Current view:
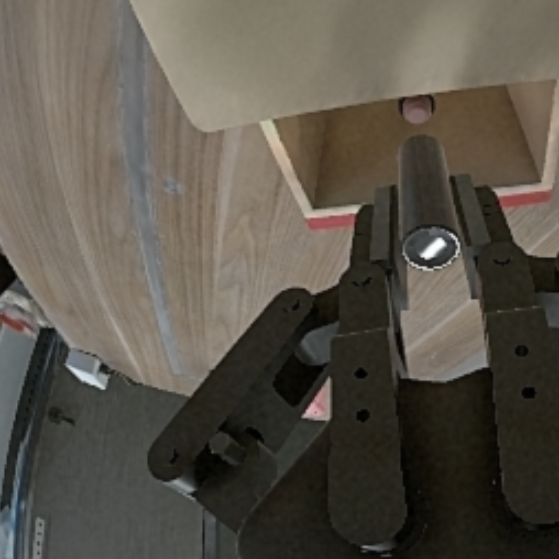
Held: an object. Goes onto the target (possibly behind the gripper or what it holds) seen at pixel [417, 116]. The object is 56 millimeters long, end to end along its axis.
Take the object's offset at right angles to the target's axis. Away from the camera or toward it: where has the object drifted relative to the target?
Away from it
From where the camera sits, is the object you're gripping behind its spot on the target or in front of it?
Behind
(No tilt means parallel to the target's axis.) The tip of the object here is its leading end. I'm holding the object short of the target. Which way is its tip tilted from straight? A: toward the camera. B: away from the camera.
B
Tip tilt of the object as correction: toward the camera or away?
As correction, the tip should be tilted 14° toward the camera.
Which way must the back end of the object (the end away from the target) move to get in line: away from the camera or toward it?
Away from the camera
